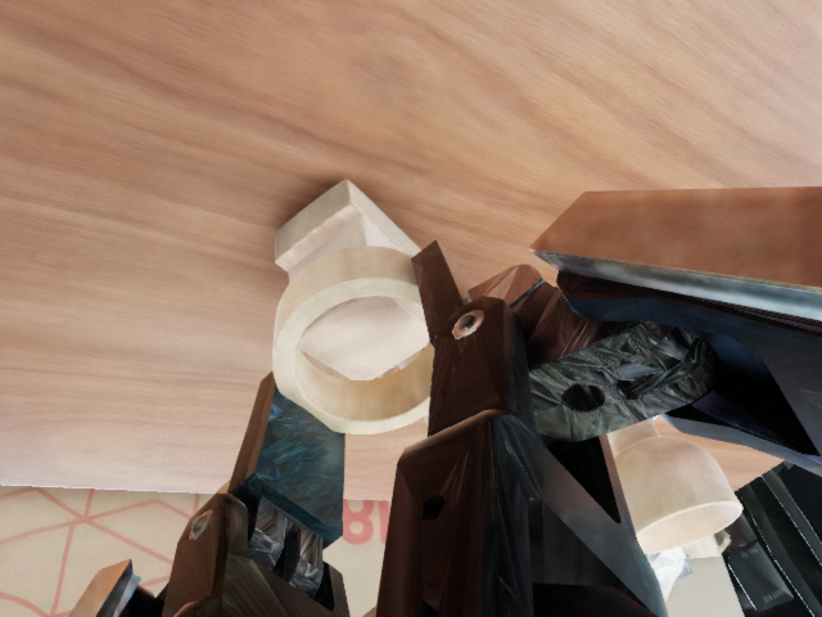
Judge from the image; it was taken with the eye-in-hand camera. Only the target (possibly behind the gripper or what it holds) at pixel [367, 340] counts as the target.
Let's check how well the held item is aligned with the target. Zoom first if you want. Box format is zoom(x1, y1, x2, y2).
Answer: zoom(230, 120, 540, 430)
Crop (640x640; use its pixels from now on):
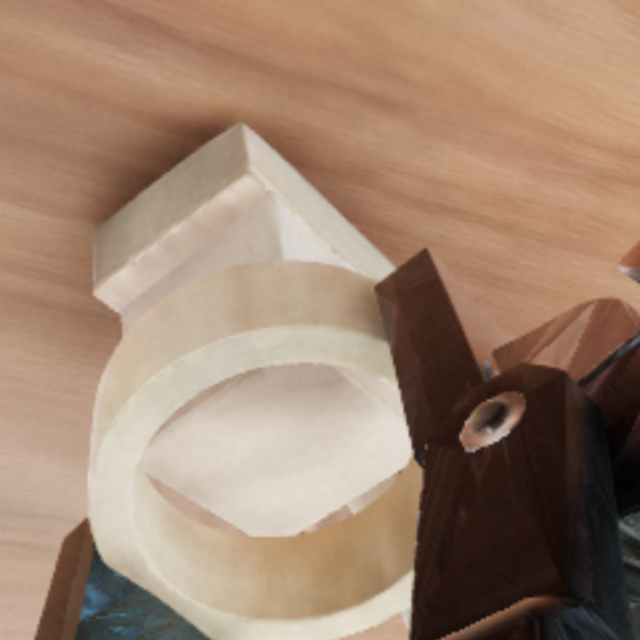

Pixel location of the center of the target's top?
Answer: [285, 455]

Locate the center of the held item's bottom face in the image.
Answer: [279, 421]

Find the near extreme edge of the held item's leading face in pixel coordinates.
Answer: [251, 259]

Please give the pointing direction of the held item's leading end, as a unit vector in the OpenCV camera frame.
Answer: [-0.17, -0.52, 0.84]

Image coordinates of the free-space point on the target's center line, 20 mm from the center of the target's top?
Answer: [308, 585]

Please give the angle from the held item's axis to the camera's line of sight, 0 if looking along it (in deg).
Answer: 33.5

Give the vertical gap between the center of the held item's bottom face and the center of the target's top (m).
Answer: 0.0075

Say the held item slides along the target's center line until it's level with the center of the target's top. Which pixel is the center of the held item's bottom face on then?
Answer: [271, 375]

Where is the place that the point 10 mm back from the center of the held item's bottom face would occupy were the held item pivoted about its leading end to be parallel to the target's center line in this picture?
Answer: [292, 488]

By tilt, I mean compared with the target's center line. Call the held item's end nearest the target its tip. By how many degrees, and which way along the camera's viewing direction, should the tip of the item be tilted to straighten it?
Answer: 13.4° toward the camera

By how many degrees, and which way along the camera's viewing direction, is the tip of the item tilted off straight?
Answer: 13.4° away from the camera

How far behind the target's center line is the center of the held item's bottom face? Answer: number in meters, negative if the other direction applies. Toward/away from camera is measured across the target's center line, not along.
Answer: -0.0145

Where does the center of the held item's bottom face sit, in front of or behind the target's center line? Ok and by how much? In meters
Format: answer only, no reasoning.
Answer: 0.0145 m in front

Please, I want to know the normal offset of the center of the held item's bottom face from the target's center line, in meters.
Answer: 0.0145
